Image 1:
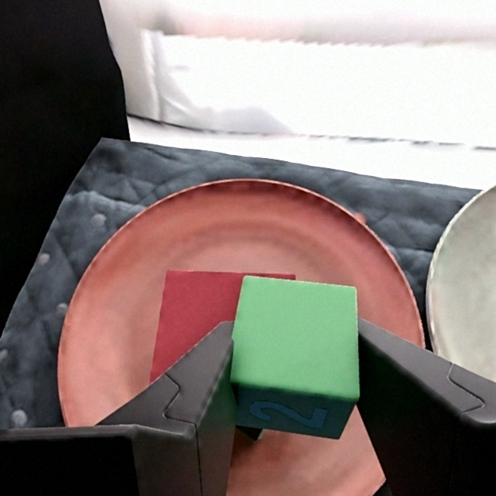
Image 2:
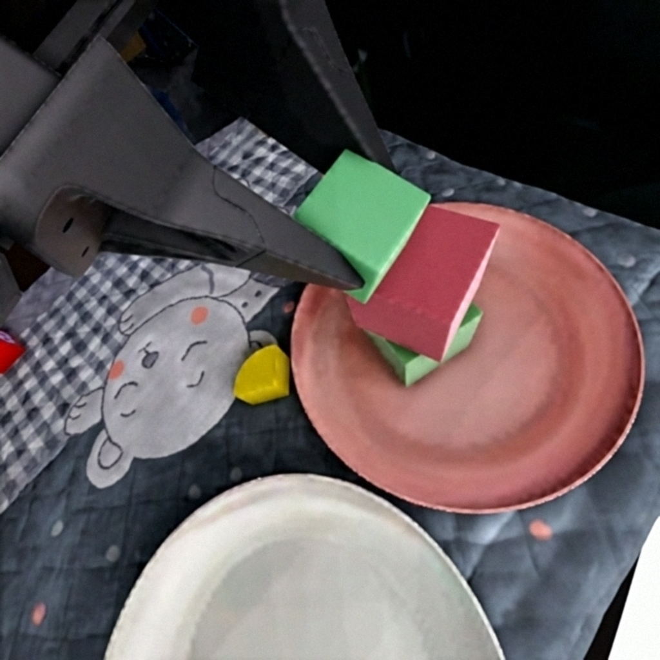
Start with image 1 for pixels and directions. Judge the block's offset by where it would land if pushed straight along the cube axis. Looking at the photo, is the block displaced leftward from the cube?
No
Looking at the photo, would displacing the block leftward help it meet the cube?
Yes
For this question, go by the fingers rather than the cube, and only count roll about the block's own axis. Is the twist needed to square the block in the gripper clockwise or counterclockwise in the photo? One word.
counterclockwise
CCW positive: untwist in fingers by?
+10.2°
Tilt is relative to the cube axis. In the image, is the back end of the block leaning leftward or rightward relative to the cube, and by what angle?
Rightward, 3.1°
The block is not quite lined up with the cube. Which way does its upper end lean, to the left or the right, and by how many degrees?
To the right, 3.1°
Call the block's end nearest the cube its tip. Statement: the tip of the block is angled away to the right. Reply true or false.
false
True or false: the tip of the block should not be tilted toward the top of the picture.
False
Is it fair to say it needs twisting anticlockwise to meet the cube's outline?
Yes
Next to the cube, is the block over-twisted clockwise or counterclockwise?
clockwise
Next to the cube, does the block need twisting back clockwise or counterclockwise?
counterclockwise
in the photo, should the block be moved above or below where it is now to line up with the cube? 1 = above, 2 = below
1
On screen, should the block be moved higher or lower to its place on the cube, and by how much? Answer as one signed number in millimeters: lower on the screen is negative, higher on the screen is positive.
+16.9 mm
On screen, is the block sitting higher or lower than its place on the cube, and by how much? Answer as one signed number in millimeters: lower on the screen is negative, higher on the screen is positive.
-16.9 mm
